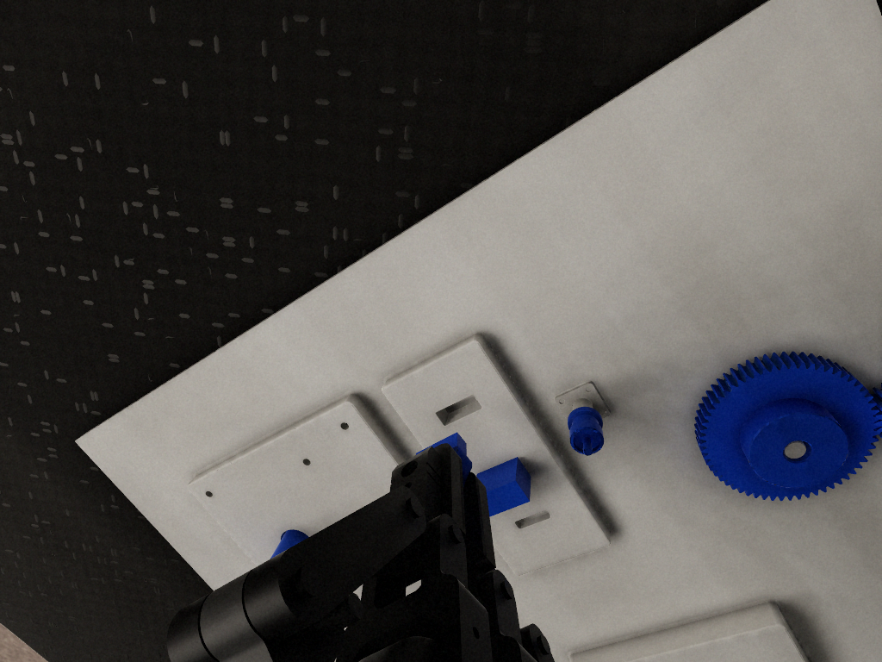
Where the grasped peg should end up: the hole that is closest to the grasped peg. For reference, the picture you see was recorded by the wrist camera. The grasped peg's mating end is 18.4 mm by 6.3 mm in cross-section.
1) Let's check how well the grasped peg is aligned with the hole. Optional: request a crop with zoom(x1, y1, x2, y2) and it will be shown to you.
zoom(380, 350, 510, 480)
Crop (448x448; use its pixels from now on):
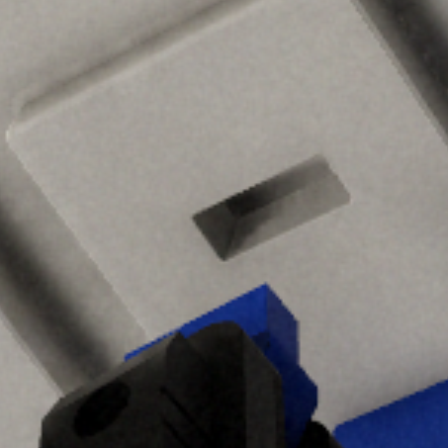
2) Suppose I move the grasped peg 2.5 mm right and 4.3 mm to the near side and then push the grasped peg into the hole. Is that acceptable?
Not yet. That move goes the wrong way. Swing the grasped peg's rear end 9 degrees left, pivoting on its leading end. Shift the grasped peg 2.5 mm right and 4.3 mm to the far side. Then guide it straight in.
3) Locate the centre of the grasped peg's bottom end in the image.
[210, 339]
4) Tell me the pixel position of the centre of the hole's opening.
[271, 209]
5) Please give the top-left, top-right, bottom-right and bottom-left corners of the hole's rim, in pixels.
[190, 216], [321, 154], [353, 201], [223, 262]
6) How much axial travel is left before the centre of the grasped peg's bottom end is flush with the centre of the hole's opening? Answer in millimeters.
34.6 mm
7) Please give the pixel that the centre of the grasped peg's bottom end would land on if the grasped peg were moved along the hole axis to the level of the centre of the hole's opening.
[259, 175]
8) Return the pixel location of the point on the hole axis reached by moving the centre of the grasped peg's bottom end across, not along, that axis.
[224, 377]
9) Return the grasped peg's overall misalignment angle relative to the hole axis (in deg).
9
